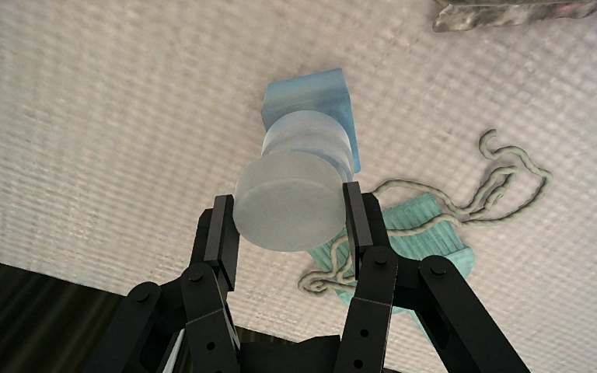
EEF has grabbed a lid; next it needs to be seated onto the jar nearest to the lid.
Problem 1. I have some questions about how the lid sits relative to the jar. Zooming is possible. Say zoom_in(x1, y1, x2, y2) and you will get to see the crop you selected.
zoom_in(150, 70, 400, 320)
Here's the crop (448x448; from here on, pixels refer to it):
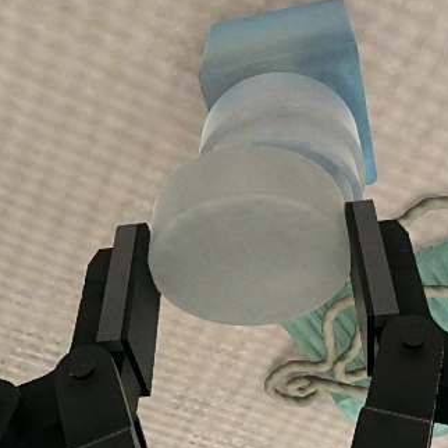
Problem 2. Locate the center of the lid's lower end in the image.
x=249, y=215
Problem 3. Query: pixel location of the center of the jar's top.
x=281, y=211
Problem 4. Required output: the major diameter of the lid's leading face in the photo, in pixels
191 px
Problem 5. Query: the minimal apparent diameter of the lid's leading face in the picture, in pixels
131 px
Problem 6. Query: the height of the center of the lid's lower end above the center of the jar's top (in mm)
7 mm
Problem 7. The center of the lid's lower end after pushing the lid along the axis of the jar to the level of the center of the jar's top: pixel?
x=250, y=202
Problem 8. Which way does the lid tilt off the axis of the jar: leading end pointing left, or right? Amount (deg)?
left, 2°
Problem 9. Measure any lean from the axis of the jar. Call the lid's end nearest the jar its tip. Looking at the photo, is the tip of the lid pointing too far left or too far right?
It's pointing too far left.
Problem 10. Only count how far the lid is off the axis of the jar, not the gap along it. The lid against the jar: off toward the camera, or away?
toward the camera
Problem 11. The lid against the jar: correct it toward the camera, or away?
away
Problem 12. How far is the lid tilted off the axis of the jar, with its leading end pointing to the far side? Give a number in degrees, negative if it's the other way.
-13
